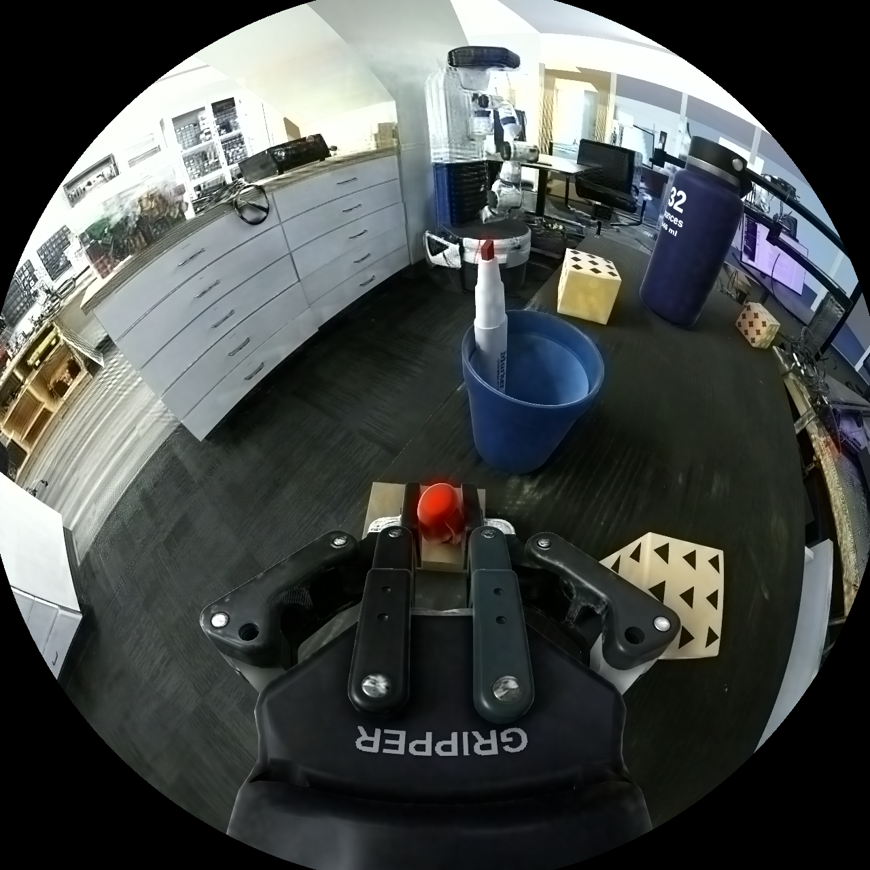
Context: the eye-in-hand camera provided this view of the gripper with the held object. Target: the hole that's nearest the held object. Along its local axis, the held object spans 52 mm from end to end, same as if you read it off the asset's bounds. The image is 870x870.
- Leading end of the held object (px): (444, 527)
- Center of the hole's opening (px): (443, 525)
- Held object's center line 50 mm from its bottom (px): (440, 501)
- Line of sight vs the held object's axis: 10.6 deg
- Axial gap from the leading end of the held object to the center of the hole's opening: 2.6 mm
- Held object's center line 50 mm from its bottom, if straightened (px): (439, 488)
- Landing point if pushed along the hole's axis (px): (444, 528)
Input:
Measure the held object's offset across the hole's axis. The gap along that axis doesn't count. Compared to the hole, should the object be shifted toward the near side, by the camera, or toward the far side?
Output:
Toward the far side, 2.0 mm.
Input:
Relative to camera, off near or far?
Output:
Near
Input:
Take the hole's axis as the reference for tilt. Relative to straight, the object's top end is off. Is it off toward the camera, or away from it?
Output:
toward
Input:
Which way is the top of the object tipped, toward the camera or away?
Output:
toward
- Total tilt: 6.0 deg
